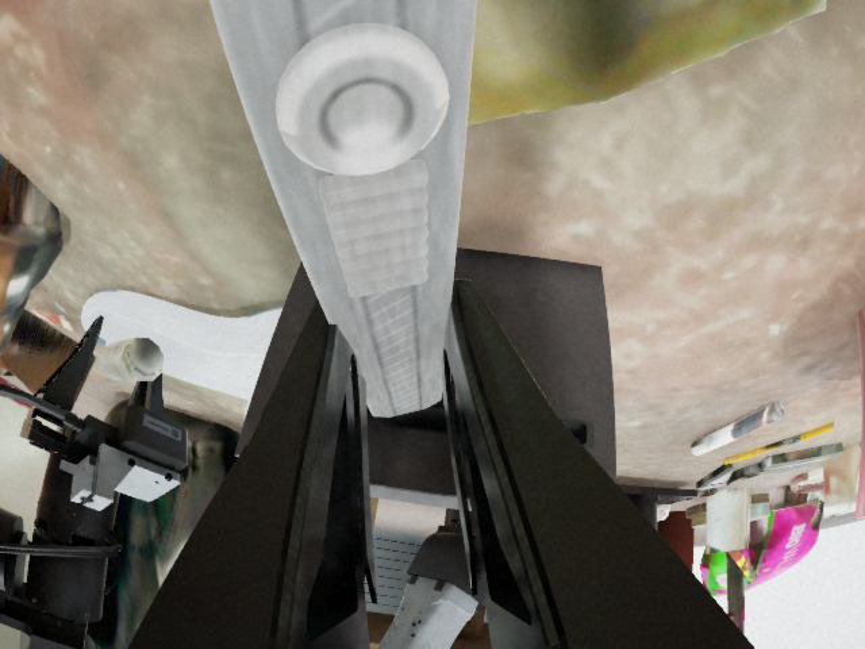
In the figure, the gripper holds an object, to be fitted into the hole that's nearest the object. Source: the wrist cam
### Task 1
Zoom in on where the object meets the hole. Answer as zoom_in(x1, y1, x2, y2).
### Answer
zoom_in(260, 220, 540, 500)
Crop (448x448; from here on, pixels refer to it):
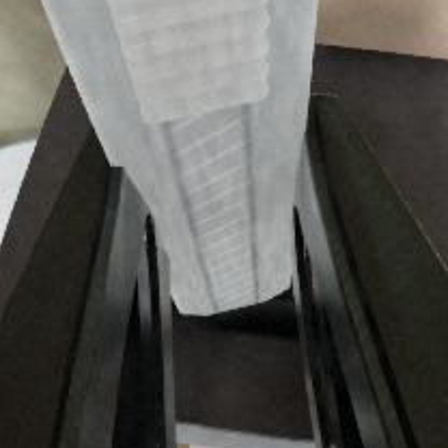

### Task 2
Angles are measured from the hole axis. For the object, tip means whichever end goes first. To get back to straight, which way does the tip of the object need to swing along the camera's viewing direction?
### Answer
Toward the camera

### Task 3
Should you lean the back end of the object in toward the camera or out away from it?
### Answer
away

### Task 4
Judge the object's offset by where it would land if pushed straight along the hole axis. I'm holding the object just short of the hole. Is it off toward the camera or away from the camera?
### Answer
It's off away from the camera.

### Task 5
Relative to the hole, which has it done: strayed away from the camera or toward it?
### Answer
away

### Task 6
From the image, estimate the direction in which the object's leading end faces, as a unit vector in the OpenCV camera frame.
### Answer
[-0.01, 0.47, 0.89]

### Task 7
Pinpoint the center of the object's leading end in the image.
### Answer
(233, 294)

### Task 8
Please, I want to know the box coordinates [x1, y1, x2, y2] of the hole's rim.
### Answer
[205, 290, 325, 341]

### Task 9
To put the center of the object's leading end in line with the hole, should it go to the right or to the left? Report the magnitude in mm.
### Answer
6 mm right

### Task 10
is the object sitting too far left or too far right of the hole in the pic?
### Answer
too far left

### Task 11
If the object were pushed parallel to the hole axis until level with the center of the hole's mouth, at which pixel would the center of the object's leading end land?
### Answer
(234, 298)

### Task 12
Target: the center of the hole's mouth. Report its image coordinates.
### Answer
(265, 315)

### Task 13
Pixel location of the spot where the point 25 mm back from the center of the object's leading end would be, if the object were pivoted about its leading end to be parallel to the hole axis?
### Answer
(223, 237)

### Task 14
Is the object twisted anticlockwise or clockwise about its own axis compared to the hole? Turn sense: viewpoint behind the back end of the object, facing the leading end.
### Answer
anticlockwise

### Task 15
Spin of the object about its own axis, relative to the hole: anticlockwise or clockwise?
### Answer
anticlockwise

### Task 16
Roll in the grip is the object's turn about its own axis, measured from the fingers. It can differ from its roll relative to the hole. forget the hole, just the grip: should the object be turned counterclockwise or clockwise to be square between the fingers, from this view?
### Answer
clockwise

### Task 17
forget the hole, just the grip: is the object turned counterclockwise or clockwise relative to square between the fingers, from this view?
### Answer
counterclockwise

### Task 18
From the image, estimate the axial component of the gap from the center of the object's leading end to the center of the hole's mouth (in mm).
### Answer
3
